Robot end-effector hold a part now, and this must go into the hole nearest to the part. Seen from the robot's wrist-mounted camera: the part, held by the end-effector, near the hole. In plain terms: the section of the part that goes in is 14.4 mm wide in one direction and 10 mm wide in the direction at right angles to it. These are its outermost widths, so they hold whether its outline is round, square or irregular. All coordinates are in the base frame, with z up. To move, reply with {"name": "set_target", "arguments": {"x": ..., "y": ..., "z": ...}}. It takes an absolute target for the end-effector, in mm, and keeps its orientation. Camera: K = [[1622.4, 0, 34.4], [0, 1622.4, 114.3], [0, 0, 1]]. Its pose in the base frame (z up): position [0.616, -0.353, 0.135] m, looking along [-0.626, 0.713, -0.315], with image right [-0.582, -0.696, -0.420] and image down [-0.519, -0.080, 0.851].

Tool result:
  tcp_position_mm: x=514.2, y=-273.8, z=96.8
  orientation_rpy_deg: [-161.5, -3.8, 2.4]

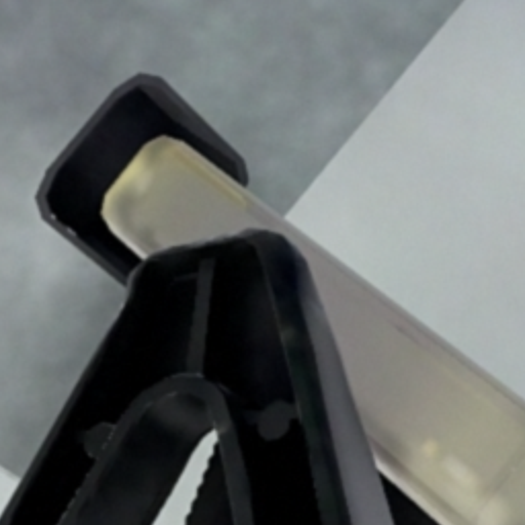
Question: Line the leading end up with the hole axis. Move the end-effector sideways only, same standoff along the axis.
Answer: {"name": "set_target", "arguments": {"x": 514.1, "y": -273.7, "z": 97.0}}
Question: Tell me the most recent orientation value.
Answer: [-161.5, -3.8, 2.4]
